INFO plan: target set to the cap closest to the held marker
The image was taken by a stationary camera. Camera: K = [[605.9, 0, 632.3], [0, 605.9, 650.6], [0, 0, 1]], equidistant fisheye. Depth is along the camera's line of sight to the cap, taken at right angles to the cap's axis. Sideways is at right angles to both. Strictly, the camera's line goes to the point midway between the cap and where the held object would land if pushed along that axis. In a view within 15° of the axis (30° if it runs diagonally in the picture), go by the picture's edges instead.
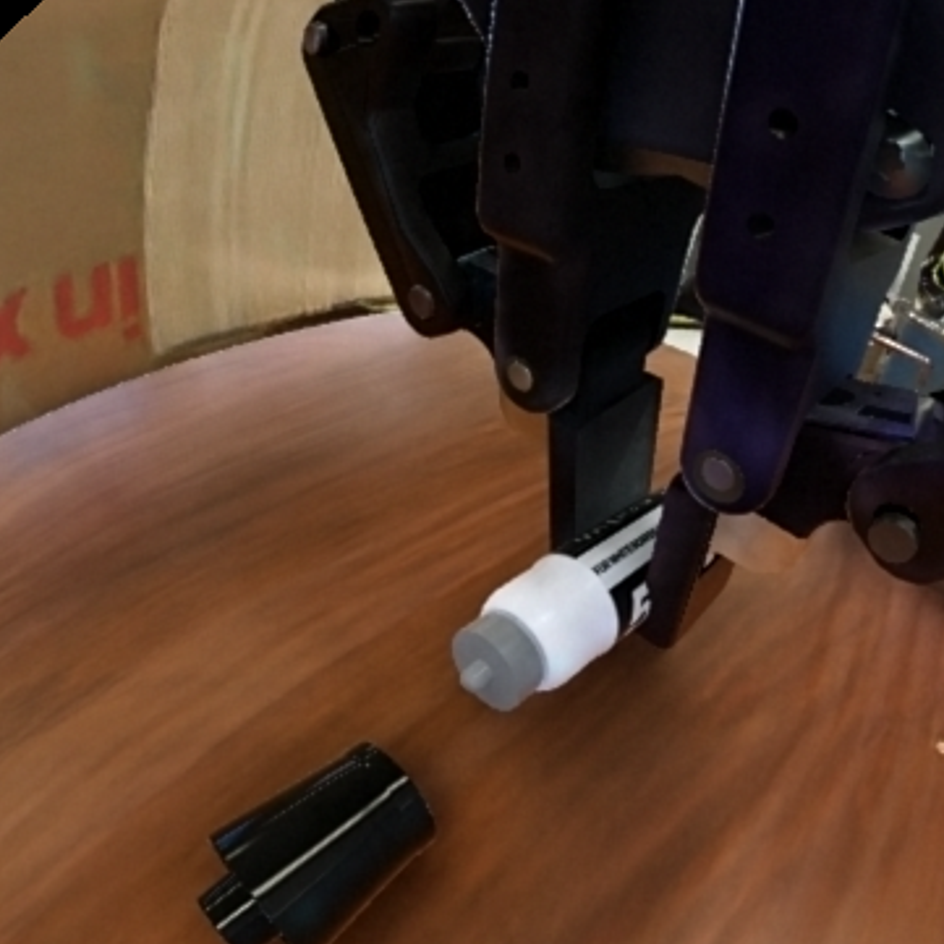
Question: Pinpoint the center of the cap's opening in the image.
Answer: (395, 792)

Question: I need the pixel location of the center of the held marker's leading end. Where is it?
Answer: (464, 686)

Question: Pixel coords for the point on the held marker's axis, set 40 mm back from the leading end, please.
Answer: (633, 561)

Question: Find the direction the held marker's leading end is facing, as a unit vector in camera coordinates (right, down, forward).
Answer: [-0.56, 0.50, -0.66]

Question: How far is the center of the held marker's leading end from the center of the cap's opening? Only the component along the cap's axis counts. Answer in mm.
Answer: 15.4 mm

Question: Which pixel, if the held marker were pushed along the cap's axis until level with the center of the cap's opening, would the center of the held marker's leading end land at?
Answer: (375, 749)

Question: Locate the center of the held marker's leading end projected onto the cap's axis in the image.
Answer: (478, 727)

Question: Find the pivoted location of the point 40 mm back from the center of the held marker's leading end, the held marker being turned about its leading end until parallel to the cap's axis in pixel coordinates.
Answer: (631, 573)

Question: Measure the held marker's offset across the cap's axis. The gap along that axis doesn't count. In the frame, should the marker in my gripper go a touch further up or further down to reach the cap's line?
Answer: down

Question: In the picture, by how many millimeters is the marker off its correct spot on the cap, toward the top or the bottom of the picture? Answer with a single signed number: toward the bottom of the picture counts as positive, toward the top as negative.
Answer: -5.6 mm

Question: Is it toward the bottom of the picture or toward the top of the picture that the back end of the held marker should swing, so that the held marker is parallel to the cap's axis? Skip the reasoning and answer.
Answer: Down

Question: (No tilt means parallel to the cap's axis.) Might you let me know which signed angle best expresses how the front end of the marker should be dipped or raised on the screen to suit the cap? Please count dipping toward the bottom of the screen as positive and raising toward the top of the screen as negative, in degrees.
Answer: -2°

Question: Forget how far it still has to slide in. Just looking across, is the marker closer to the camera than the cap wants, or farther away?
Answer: closer

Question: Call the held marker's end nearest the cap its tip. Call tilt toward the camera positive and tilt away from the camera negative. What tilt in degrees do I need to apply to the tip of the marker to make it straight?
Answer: +3°

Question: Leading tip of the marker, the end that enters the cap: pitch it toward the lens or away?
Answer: Toward the lens
